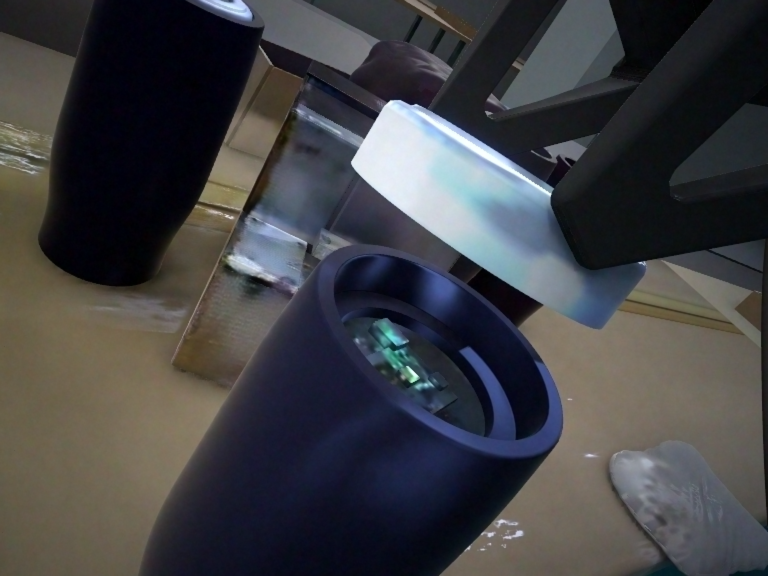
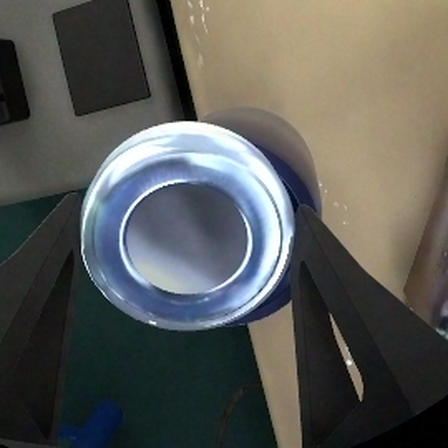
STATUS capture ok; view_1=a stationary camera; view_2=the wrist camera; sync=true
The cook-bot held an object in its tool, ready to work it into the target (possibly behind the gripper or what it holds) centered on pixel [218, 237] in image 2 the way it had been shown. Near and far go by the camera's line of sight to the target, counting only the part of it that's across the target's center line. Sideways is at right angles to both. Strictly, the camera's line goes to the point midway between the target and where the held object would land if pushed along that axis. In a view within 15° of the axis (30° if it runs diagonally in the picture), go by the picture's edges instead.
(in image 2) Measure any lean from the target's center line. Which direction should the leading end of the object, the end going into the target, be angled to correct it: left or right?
right

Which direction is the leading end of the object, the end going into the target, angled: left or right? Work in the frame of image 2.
left

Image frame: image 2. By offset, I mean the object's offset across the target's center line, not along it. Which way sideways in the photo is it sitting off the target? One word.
left

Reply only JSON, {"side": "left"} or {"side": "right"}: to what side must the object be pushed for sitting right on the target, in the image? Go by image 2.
{"side": "right"}

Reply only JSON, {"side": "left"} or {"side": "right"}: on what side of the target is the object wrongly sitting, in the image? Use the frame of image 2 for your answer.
{"side": "left"}

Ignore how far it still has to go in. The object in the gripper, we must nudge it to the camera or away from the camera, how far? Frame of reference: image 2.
Away from the camera, 10.3 mm.

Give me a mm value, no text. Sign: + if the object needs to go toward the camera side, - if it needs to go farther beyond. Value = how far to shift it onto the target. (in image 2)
-10.3
